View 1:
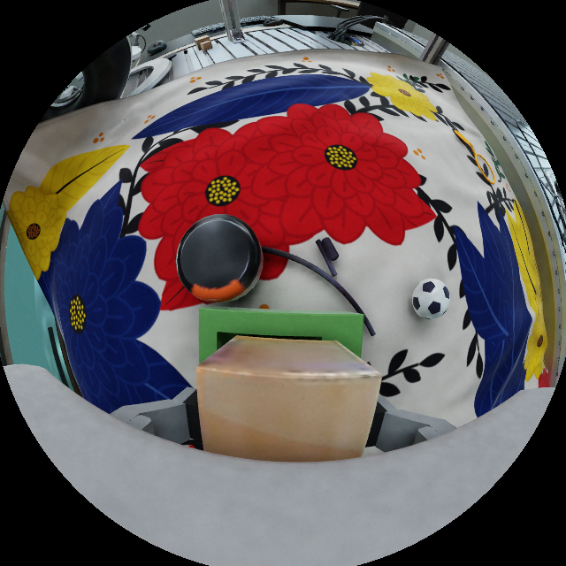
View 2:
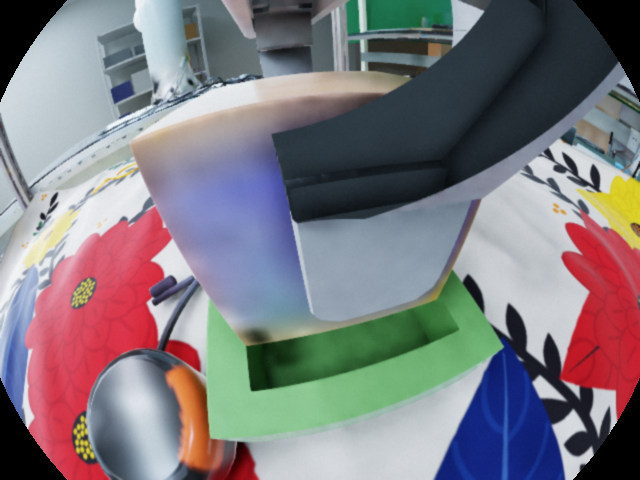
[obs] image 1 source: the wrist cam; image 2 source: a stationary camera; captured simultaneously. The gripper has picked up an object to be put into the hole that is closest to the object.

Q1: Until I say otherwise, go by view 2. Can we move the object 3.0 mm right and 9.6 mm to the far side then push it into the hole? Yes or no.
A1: No. That move goes the wrong way. Move the object 3.0 mm right and 9.6 mm to the near side. Then slide it straight in.
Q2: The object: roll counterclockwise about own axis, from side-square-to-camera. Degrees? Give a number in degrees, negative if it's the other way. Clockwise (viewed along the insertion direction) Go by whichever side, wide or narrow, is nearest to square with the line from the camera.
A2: 10
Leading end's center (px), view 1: (283, 385)
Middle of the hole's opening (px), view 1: (267, 384)
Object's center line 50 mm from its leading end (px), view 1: (284, 437)
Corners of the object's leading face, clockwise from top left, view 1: (236, 335), (337, 340), (326, 424), (235, 420)
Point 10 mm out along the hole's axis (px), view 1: (266, 391)
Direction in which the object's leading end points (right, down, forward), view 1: [0.00, 0.08, 1.00]
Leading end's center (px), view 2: (324, 254)
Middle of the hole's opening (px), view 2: (334, 280)
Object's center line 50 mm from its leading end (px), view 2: (314, 108)
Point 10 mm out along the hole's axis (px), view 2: (333, 260)
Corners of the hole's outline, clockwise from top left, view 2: (242, 239), (381, 211), (459, 329), (250, 391)
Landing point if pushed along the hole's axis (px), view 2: (324, 260)
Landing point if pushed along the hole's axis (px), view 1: (283, 383)
